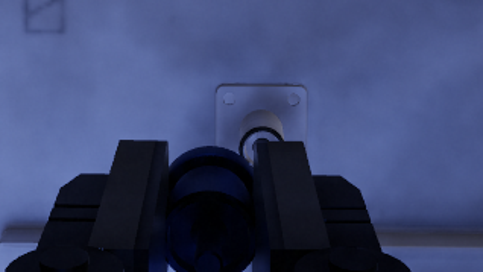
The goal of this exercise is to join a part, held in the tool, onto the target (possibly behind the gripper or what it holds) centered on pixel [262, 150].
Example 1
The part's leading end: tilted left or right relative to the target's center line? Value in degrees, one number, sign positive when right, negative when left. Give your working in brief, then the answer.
Leading end at (210, 190)
20 mm back along its center line: (208, 255)
If it were straight, that would be at (205, 234)
The difference has a component of 2.6 px right
At about 7.62 px/mm, that's 2.6 / 7.62 = 0.3 mm
Its tail end leans asin(0.3 / 20) = 1° that way, so its leading end points left
Answer: -1
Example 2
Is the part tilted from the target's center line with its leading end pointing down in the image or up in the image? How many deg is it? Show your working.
Leading end at (210, 190)
20 mm back along its center line: (208, 255)
If it were straight, that would be at (205, 234)
The difference has a component of 21.9 px down in the image
At about 7.48 px/mm, that's 21.9 / 7.48 = 2.9 mm
Its tail end leans asin(2.9 / 20) = 8° that way, so its leading end points up in the image
Answer: Up, 8°
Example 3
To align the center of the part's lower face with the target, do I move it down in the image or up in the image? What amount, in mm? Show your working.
Leading end at (210, 190), target at (262, 150)
Gap along the axis ≈ 33.6 mm
Pushed straight on, it lands at (216, 137)
Its miss has a component of 12.4 px up in the image
Scale that way ≈ 5.5 px/mm
Offset = 12.4 / 5.5 = 2.3 mm
Answer: Down, 2.3 mm
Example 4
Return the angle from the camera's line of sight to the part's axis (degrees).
25°
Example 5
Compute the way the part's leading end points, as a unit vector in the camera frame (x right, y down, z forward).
[0.00, -0.21, 0.98]
